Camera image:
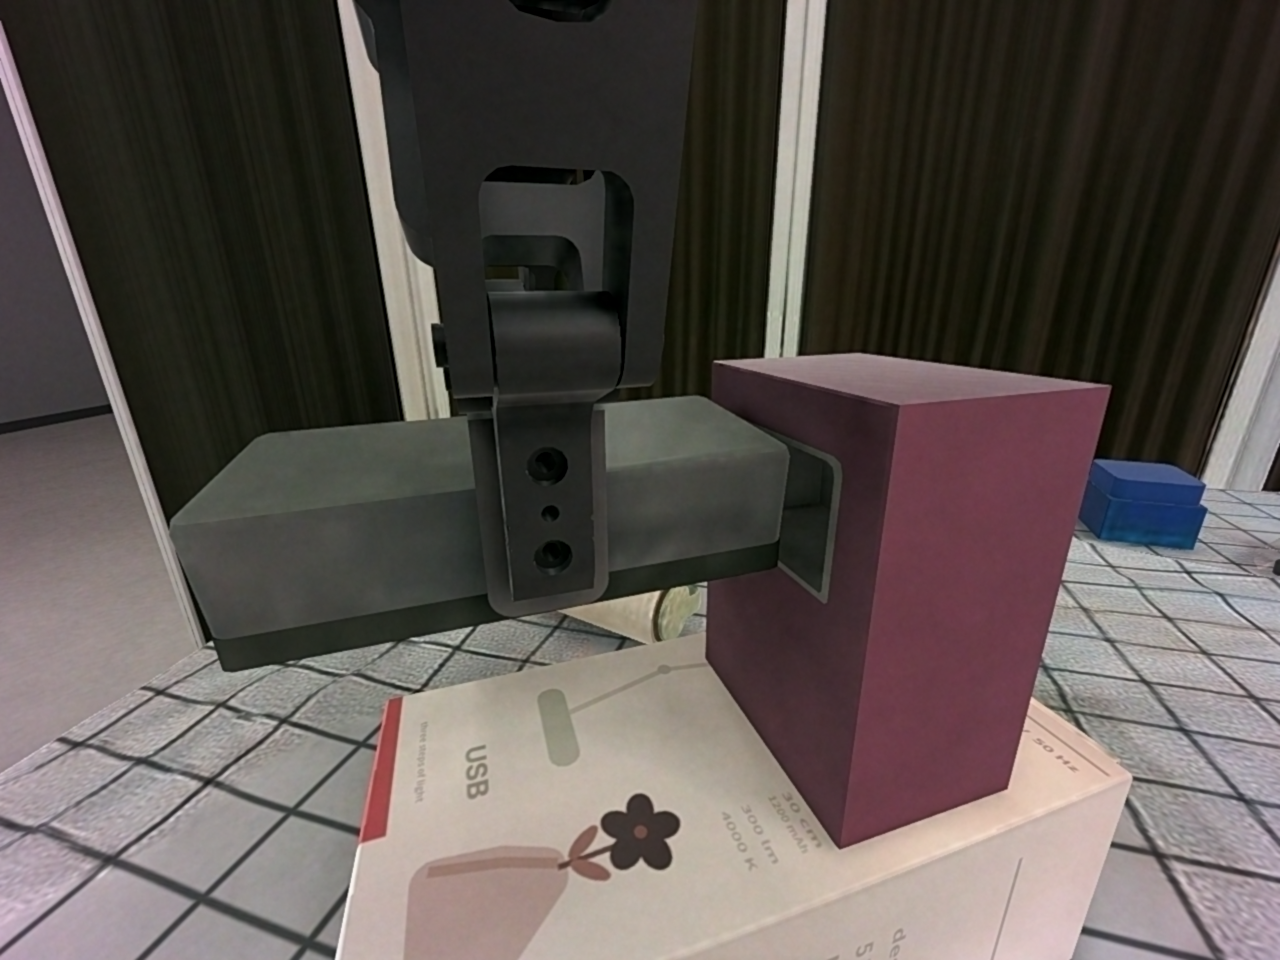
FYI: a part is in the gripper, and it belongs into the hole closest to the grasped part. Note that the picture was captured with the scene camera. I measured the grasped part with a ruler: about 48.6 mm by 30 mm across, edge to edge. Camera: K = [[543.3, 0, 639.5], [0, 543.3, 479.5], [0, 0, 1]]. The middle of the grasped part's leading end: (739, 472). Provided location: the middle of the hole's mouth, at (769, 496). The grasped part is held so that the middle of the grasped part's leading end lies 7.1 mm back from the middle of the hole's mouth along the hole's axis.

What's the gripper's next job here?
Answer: Twist the part 5 degrees anticlockwise, as seen from its rear end. Shift the part 7.0 mm toward the bottom of the picture and 0.9 mm nearer to the camera. Then guide it straight in.
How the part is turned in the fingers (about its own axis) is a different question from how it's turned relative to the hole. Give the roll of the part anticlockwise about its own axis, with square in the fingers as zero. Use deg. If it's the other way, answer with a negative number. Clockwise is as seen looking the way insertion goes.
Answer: -2
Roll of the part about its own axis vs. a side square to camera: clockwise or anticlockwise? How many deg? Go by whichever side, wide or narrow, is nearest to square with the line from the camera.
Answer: Clockwise, 25 degrees
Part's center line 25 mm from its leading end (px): (646, 484)
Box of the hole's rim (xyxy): [724, 418, 835, 595]
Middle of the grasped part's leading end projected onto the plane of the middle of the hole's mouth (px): (763, 469)
